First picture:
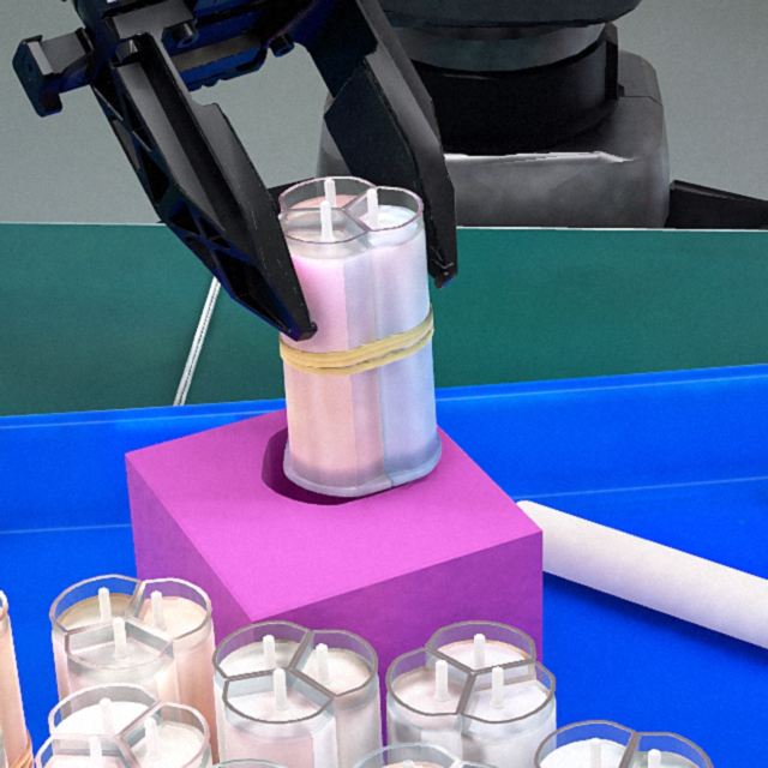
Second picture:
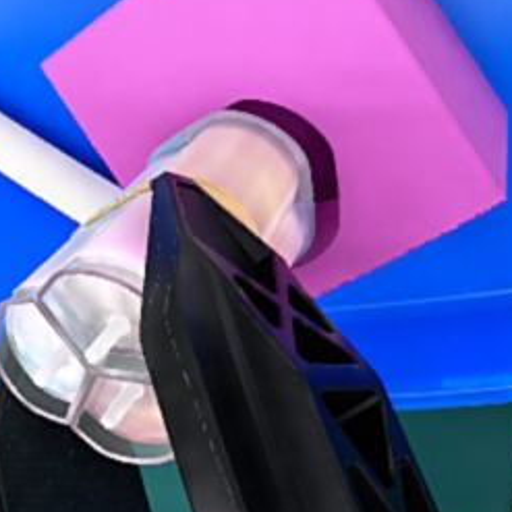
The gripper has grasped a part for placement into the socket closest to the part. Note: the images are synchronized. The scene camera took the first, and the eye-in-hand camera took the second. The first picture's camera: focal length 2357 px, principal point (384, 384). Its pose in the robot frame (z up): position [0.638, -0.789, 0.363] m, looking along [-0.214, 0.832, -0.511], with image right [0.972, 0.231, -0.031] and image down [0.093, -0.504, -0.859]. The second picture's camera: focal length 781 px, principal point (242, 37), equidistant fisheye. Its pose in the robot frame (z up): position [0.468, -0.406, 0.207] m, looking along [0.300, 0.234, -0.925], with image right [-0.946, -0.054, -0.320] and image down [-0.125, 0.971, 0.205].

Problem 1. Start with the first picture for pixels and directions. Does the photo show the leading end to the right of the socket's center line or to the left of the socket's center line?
right

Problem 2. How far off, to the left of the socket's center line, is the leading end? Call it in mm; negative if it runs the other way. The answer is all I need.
-5.0

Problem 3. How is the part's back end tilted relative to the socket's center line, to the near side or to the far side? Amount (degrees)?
1° to the far side

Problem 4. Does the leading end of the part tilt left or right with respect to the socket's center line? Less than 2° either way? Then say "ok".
ok

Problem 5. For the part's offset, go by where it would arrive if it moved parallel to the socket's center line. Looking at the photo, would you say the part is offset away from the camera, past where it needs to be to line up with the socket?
Yes

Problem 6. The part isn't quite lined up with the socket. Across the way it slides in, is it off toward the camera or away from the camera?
away
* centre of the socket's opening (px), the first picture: (338, 459)
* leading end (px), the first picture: (359, 453)
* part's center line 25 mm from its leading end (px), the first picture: (353, 360)
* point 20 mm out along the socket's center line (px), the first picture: (335, 386)
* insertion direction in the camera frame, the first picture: [0.03, 0.86, 0.51]
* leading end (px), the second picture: (232, 196)
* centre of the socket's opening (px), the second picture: (254, 189)
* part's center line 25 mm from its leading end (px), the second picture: (189, 251)
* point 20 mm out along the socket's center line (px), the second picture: (221, 230)
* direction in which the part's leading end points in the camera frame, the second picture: [0.30, -0.22, 0.93]
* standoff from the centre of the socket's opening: 0.8 mm
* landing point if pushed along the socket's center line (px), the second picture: (233, 195)
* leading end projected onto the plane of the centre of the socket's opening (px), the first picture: (359, 455)

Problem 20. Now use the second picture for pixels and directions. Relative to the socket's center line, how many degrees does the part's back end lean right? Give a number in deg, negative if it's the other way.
1
